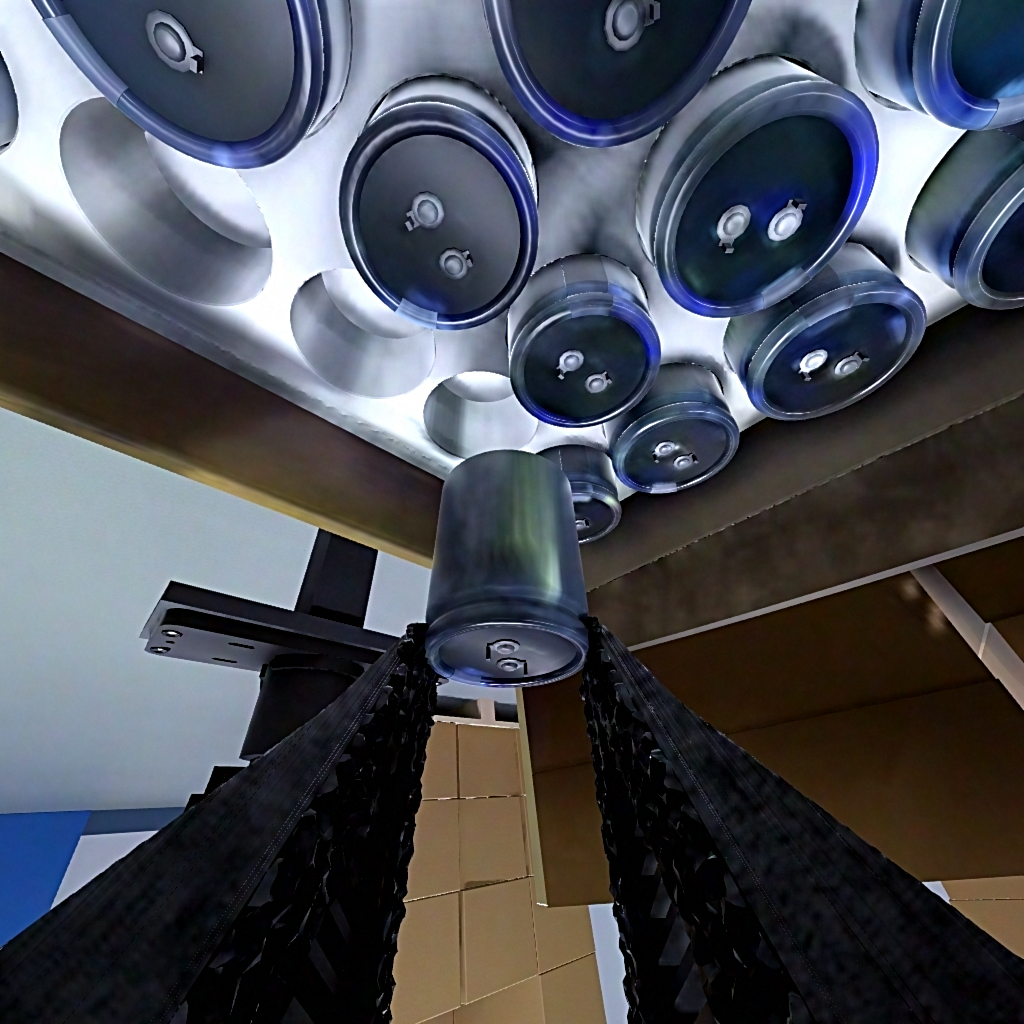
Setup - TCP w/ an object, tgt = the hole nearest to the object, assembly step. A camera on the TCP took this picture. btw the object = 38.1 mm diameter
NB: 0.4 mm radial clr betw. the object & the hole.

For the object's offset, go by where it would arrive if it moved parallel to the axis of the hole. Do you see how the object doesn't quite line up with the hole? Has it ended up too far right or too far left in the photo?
It's ended up too far right.

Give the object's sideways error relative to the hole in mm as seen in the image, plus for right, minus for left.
+8.5 mm

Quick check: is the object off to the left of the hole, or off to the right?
It's off to the right.

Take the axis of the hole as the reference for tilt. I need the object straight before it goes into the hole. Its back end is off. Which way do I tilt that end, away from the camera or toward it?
Away from the camera.

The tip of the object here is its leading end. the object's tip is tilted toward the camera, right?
no
